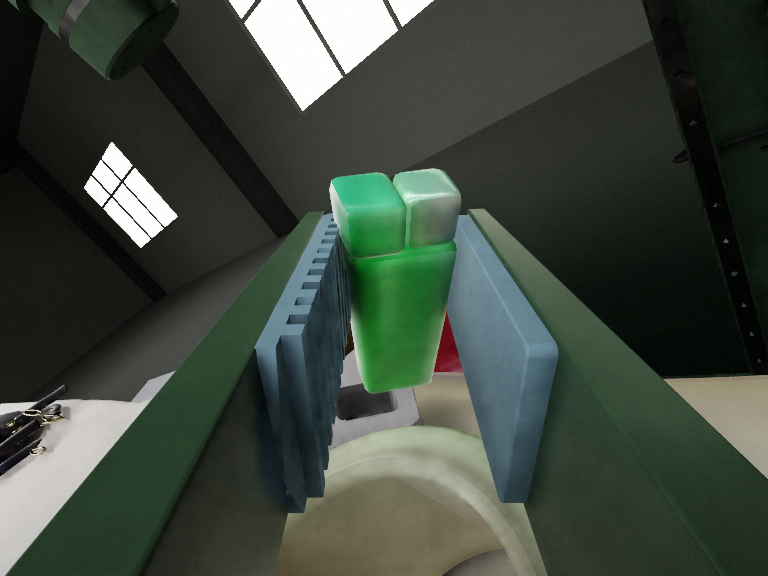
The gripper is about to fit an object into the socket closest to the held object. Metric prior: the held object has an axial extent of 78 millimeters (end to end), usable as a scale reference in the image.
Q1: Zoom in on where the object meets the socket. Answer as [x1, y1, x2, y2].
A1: [170, 120, 520, 470]
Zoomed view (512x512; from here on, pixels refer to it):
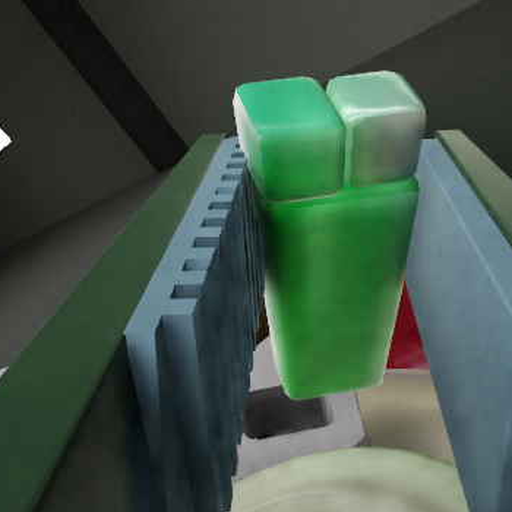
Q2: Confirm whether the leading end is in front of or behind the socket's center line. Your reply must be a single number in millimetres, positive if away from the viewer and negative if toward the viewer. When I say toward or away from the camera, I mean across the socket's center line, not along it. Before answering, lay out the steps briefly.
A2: Leading end at [328, 376], socket at [283, 409]
Gap along the axis ≈ 28.0 mm
Pushed straight in, it lands at [333, 419]
Its miss has a component of 21.8 px toward the viewer
Scale that way ≈ 3.72 px/mm
Offset = 21.8 / 3.72 = 5.9 mm
=> -5.9
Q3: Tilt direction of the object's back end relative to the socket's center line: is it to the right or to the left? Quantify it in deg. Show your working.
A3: Leading end at [328, 376]
50 mm back along its center line: [336, 243]
If it were straight, that would be at [312, 242]
The difference has a component of 22.7 px to the right
At about 6.64 px/mm, that's 22.7 / 6.64 = 3.4 mm
Its back end leans asin(3.4 / 50) = 4° that way, so its leading end points to the left
=> 4° right
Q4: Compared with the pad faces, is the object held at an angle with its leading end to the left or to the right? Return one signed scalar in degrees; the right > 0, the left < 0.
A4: -1
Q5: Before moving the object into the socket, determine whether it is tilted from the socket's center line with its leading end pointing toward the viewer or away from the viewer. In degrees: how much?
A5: 1° away
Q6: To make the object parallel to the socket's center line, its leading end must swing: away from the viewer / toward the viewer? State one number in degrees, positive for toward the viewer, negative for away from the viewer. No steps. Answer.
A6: 1
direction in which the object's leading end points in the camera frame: [0.00, 0.58, 0.81]
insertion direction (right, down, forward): [0.07, 0.59, 0.81]
